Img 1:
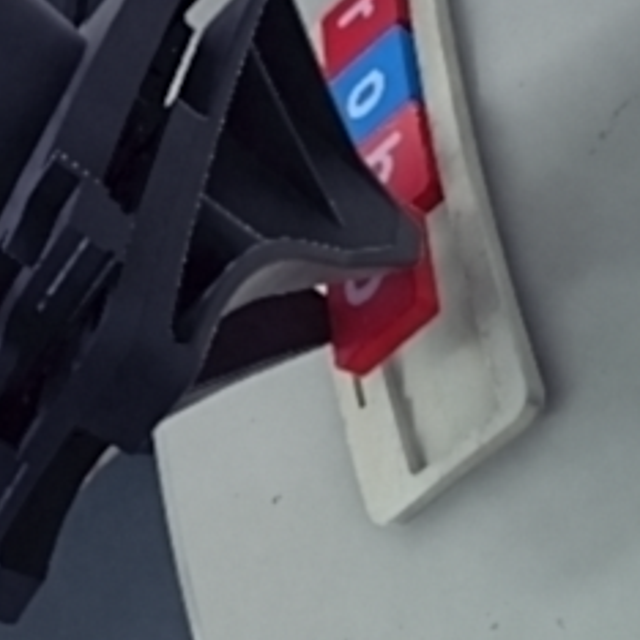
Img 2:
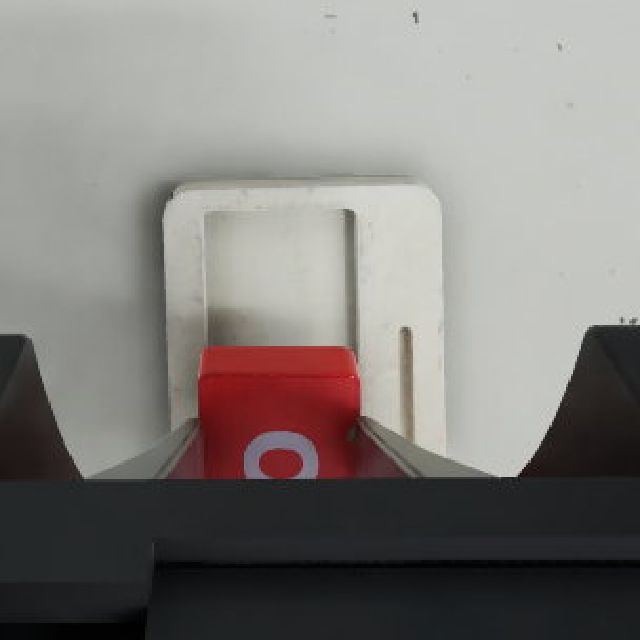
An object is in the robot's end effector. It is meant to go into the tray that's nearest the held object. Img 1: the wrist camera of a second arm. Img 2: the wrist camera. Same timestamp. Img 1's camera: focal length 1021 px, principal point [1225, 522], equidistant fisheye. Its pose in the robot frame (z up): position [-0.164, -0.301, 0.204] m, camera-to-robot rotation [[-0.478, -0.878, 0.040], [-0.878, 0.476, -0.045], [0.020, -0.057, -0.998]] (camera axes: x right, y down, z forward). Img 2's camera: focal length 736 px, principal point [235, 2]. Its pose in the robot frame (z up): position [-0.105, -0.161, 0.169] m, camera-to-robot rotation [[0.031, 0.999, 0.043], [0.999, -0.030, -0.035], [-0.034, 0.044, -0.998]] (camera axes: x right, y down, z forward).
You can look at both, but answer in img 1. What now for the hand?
Swing the object's rear end 3° toward the bottom of the picture and 4° to the near side, pivoting on its leading end. Move the object 5 mm toward the bottom of the picture and 2 mm to the near side. Then guide it straight in.

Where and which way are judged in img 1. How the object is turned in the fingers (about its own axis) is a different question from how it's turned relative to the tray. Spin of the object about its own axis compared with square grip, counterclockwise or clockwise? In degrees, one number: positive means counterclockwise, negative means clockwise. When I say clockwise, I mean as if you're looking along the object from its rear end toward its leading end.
-1
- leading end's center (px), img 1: [391, 294]
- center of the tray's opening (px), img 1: [422, 325]
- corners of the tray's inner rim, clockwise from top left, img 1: [357, 255], [442, 181], [502, 407], [411, 479]
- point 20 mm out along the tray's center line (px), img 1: [370, 307]
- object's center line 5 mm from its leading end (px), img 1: [378, 288]
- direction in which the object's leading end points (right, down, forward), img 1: [0.02, 0.12, 0.99]
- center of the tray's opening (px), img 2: [283, 363]
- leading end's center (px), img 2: [278, 418]
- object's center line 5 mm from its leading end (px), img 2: [278, 435]
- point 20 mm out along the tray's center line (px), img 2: [286, 418]
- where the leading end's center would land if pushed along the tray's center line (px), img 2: [276, 385]
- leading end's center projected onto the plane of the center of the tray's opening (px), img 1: [422, 306]

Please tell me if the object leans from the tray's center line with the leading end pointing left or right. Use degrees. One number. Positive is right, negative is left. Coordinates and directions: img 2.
0
